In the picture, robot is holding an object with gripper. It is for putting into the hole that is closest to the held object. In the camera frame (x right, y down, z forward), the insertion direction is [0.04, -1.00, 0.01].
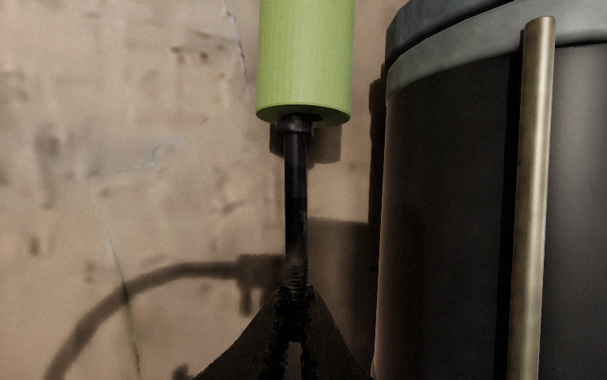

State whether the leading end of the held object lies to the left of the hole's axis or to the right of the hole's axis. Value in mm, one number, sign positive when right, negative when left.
-2.8
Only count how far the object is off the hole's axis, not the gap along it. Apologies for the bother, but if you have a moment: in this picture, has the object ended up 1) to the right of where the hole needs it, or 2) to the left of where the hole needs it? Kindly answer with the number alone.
2
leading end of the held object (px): (294, 120)
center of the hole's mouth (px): (302, 118)
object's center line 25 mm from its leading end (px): (295, 194)
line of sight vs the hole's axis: 76.1°
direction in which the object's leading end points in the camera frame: [-0.02, -1.00, 0.06]
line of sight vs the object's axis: 73.5°
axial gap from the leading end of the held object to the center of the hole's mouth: 1.0 mm
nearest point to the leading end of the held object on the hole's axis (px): (302, 120)
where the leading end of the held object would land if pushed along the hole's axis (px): (294, 117)
